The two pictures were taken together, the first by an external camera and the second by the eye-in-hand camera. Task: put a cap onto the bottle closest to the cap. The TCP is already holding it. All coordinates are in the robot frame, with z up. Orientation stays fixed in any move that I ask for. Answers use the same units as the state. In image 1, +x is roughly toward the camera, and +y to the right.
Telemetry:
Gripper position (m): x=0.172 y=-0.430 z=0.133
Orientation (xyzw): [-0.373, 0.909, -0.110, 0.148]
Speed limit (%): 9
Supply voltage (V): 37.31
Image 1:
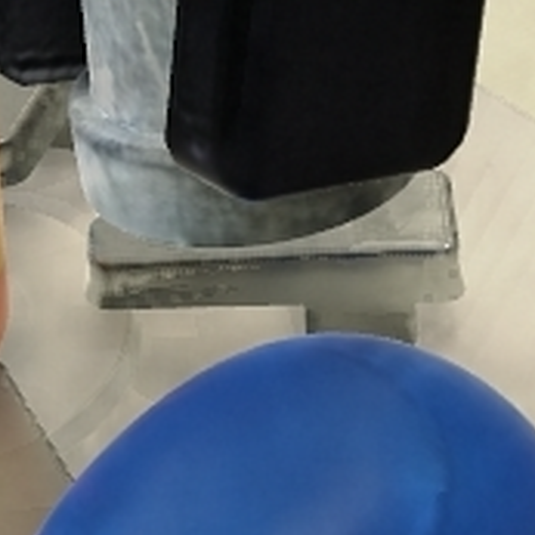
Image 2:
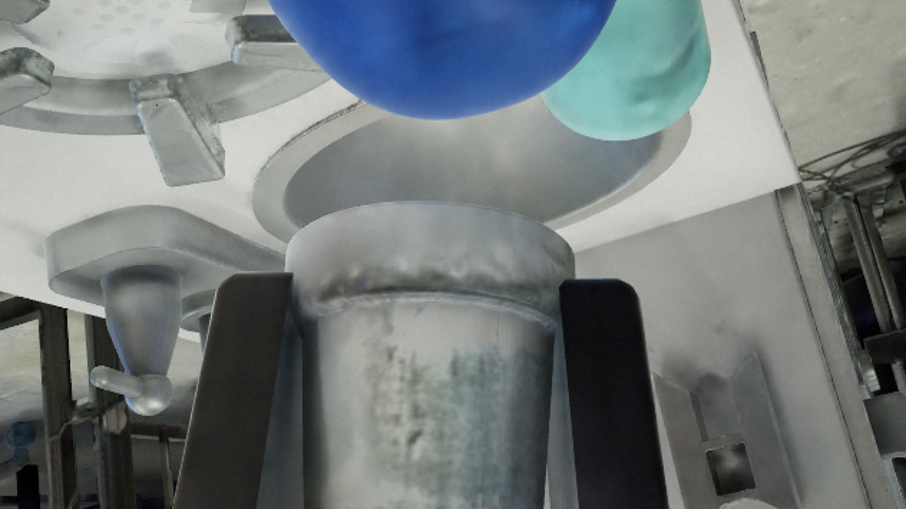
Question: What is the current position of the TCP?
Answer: x=0.172 y=-0.430 z=0.133
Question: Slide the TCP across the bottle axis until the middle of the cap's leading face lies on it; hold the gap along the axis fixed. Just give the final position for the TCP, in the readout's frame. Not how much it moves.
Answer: x=0.179 y=-0.427 z=0.133
